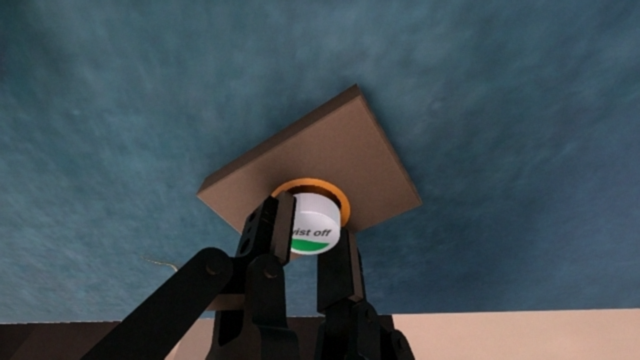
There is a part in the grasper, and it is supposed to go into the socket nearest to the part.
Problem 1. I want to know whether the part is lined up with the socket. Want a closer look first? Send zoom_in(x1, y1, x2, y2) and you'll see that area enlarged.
zoom_in(220, 120, 370, 270)
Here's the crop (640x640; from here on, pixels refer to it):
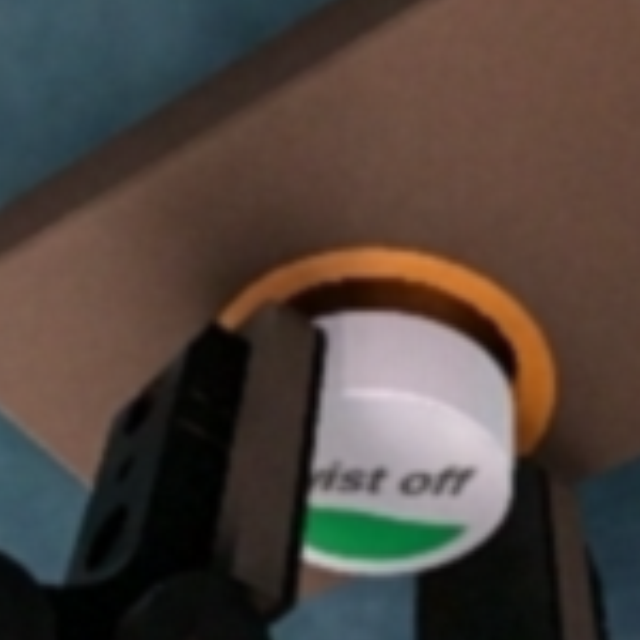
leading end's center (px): (376,411)
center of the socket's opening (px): (378,392)
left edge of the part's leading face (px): (239,403)
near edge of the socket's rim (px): (386,276)
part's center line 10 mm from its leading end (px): (372,476)
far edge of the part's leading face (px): (370,498)
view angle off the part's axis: 47 deg
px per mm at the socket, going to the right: 8.1
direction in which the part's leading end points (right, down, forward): [0.01, -0.64, 0.77]
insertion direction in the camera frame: [0.01, -0.58, 0.81]
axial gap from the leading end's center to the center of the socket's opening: 3.5 mm
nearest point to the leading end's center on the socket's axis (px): (376,412)
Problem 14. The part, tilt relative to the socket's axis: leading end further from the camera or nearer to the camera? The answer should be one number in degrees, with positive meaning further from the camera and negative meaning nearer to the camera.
-4
